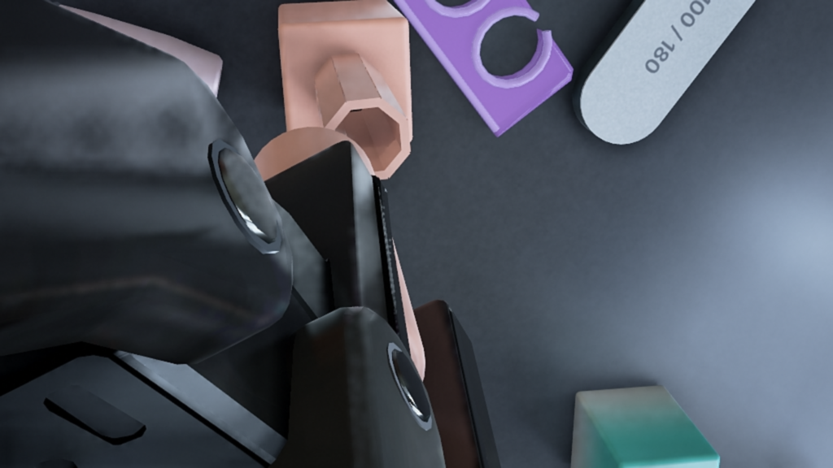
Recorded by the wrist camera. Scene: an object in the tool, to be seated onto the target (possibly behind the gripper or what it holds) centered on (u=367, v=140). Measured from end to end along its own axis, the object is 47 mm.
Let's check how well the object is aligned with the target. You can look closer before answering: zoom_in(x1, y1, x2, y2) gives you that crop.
zoom_in(100, 0, 440, 340)
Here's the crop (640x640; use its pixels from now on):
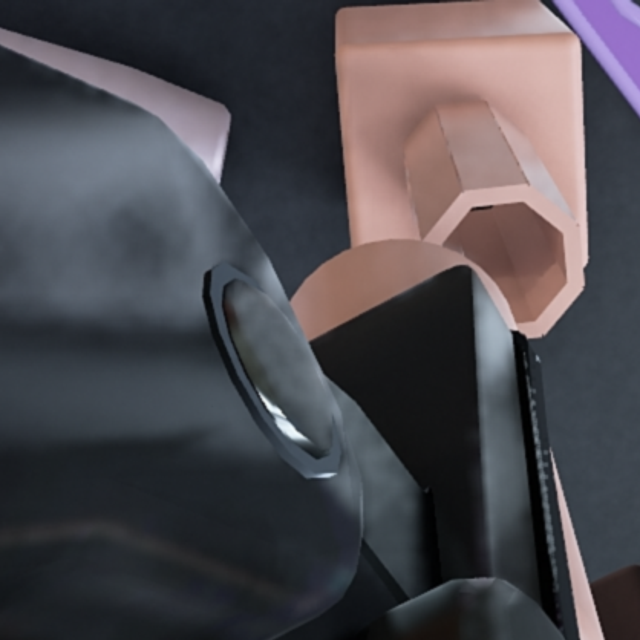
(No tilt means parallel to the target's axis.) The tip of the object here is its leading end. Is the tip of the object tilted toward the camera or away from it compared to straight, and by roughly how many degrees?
Toward the camera, 6°
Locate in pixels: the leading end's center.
[399, 352]
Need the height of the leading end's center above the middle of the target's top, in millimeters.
11 mm
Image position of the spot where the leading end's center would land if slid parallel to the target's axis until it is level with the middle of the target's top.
[394, 311]
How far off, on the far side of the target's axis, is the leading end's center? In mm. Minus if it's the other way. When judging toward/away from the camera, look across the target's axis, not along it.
2
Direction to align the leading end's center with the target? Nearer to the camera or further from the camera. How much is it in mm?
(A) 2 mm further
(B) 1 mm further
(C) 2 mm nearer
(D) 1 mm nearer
C
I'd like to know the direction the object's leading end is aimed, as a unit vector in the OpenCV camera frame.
[-0.16, -0.43, 0.89]
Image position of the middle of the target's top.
[504, 265]
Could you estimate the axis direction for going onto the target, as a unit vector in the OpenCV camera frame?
[-0.14, -0.34, 0.93]
